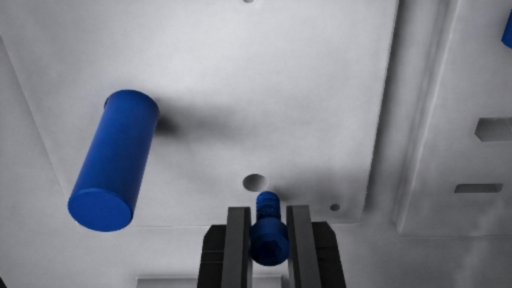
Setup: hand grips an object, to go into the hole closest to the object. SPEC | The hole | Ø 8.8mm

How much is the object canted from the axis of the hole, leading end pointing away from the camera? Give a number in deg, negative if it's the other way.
+15
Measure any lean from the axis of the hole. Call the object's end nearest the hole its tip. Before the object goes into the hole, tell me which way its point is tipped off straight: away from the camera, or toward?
Away
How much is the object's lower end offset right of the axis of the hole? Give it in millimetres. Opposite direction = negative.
+4.3
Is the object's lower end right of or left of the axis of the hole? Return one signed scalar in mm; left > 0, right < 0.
-4.3
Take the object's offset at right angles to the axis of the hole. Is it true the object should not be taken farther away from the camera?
Yes
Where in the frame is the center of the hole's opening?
[255, 183]
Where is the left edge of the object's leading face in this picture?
[256, 200]
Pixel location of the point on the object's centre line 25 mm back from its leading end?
[269, 243]
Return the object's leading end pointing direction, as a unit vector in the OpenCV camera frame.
[0.00, -0.43, 0.90]
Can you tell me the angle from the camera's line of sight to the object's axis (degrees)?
32 deg
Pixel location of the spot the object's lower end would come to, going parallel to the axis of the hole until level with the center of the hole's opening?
[267, 191]
